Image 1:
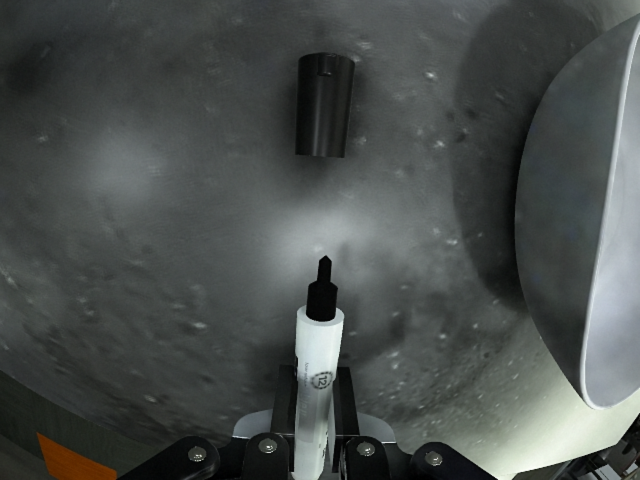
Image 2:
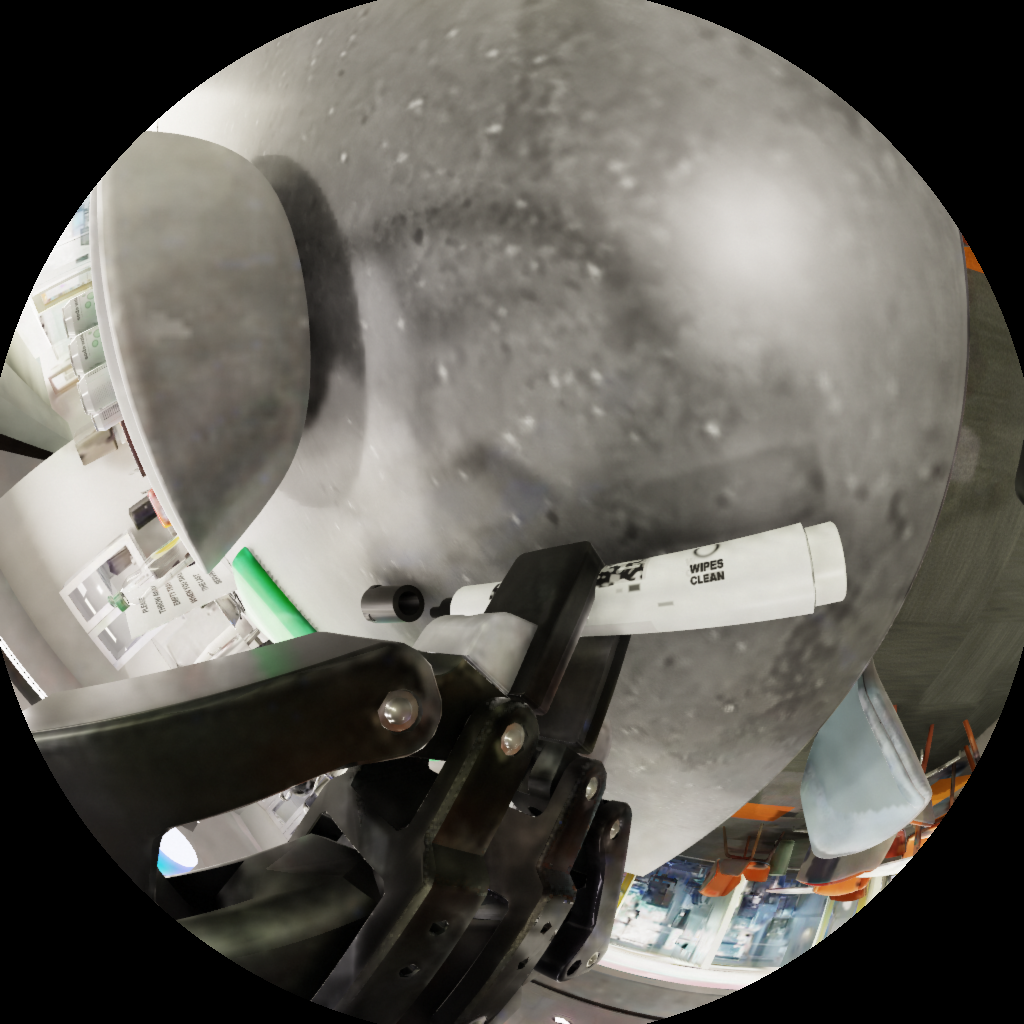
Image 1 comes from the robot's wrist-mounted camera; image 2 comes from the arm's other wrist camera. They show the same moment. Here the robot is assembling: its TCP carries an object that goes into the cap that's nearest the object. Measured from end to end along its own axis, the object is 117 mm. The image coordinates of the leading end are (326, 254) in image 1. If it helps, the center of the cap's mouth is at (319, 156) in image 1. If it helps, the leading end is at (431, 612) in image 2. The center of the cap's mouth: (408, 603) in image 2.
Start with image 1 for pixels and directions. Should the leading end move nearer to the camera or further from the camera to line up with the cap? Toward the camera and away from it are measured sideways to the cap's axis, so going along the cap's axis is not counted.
Further
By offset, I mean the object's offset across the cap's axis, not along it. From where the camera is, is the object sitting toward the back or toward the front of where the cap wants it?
front
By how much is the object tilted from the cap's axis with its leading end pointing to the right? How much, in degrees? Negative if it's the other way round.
0
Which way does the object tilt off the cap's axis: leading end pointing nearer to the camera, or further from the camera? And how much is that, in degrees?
Nearer, 1 degree
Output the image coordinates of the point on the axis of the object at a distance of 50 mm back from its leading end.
(314, 379)
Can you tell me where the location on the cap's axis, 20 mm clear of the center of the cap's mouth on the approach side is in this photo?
(315, 217)
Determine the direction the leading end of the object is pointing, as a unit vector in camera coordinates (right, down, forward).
[0.08, -0.96, -0.27]
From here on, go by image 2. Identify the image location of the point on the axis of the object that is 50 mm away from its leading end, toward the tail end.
(546, 606)
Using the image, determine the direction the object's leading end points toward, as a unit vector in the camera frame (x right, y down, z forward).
[-0.73, 0.22, 0.64]
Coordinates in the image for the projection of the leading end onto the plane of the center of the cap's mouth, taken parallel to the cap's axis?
(390, 613)
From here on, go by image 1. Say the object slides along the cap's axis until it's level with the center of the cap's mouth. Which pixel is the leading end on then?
(333, 157)
